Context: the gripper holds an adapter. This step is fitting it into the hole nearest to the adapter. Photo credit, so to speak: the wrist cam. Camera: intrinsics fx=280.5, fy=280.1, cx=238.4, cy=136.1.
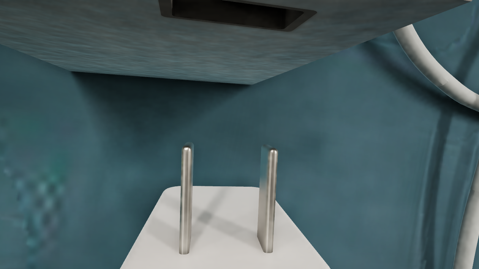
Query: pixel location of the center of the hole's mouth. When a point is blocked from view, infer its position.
[235, 14]
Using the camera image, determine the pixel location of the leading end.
[229, 144]
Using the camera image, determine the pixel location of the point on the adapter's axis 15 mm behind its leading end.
[225, 237]
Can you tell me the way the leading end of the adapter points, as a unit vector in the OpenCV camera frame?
[0.04, -1.00, -0.07]
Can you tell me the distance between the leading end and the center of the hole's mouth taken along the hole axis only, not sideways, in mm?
16.7 mm
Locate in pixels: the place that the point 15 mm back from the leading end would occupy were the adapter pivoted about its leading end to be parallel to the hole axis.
[224, 237]
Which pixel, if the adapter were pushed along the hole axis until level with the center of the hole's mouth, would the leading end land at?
[234, 35]
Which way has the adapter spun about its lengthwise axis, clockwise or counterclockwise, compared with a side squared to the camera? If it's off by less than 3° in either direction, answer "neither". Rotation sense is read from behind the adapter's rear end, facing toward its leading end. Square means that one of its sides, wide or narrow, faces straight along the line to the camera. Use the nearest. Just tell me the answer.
clockwise
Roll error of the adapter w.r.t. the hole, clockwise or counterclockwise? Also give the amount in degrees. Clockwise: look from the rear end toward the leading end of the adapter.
counterclockwise, 6°
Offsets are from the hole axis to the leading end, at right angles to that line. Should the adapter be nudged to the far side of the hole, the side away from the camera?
No
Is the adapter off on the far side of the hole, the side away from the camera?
Yes
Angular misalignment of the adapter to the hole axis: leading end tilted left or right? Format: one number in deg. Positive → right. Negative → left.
-1
